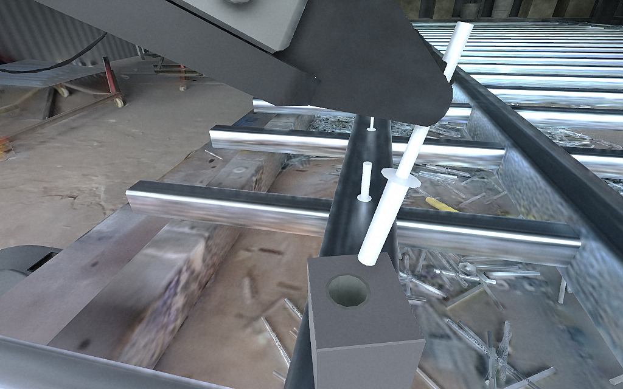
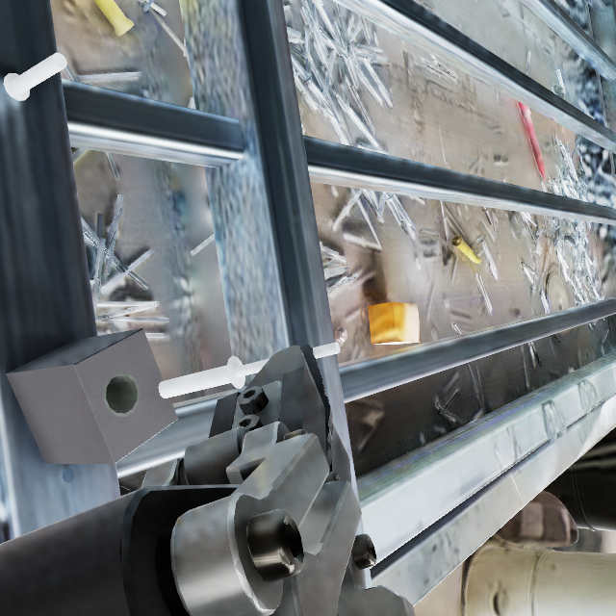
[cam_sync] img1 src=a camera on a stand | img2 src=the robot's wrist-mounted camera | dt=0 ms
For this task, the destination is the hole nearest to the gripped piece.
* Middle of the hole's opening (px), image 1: (347, 290)
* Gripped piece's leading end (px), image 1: (366, 259)
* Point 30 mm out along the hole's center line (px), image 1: (354, 203)
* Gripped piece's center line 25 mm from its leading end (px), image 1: (402, 173)
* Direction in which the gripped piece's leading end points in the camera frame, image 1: [-0.22, 0.85, 0.48]
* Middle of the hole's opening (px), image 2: (122, 394)
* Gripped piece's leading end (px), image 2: (163, 389)
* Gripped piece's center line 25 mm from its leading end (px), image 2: (239, 371)
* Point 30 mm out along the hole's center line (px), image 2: (194, 387)
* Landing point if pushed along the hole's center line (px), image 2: (133, 392)
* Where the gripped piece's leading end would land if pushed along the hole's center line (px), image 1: (362, 293)

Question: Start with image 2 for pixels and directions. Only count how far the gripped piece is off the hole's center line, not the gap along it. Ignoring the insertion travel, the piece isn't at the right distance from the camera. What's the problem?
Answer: It's too far from the camera.

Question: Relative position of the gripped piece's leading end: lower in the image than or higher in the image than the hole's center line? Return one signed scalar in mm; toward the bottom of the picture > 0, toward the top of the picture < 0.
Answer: 0

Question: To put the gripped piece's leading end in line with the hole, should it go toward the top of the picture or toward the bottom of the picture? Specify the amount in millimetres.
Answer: 0 mm

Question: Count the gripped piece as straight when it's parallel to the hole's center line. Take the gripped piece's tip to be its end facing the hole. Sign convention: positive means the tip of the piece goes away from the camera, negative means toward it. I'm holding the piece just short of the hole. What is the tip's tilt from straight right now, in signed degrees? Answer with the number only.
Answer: -12

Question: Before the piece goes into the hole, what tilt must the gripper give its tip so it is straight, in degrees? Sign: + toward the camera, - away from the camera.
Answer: -12°

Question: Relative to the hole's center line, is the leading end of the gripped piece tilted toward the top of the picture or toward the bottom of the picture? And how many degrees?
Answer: 7° down

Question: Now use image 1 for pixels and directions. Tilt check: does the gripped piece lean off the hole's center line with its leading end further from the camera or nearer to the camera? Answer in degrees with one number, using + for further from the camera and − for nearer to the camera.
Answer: -6
